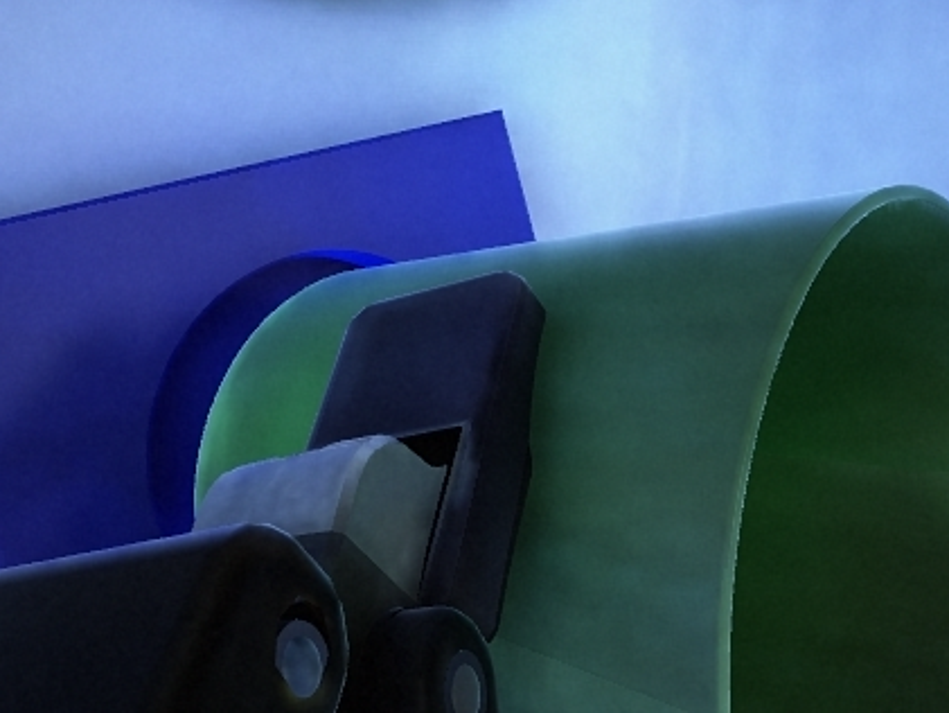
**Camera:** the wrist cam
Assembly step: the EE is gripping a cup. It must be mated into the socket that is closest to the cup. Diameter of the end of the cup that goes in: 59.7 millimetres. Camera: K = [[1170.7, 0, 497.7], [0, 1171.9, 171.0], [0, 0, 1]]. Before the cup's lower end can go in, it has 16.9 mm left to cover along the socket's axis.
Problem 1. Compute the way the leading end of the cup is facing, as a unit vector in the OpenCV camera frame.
[-0.75, 0.03, 0.66]
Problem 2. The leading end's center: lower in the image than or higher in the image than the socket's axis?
lower
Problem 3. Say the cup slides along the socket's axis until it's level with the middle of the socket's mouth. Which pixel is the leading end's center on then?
(309, 456)
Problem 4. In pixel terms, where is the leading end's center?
(353, 463)
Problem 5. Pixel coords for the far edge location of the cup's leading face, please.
(478, 478)
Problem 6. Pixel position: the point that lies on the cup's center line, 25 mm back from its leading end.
(480, 488)
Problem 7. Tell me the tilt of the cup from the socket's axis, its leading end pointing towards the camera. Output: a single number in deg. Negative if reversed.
19
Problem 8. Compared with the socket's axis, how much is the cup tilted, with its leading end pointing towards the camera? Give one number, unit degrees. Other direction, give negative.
19
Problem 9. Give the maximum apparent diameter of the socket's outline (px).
392
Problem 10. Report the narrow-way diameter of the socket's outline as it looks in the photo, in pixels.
350
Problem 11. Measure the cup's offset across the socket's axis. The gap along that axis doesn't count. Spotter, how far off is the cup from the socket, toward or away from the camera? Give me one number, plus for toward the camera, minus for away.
+4 mm
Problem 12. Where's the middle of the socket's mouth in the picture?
(338, 438)
